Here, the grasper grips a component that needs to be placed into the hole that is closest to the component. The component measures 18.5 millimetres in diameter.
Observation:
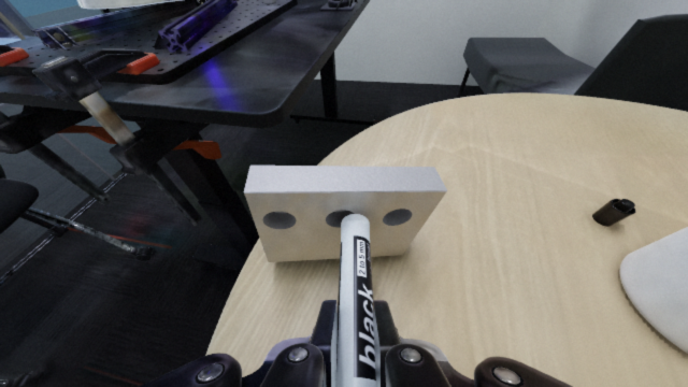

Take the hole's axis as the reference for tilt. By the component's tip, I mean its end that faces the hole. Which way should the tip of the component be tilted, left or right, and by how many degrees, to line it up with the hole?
Left, 7 degrees
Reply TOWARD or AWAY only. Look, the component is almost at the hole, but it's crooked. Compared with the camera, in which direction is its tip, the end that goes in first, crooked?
AWAY
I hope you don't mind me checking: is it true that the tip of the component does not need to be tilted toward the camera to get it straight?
No
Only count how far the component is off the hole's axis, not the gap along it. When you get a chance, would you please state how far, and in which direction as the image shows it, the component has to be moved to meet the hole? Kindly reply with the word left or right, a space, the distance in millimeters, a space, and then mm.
left 9.0 mm
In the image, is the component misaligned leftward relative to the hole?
No
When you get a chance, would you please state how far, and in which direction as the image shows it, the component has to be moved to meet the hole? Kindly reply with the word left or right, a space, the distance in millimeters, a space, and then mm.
left 9.0 mm
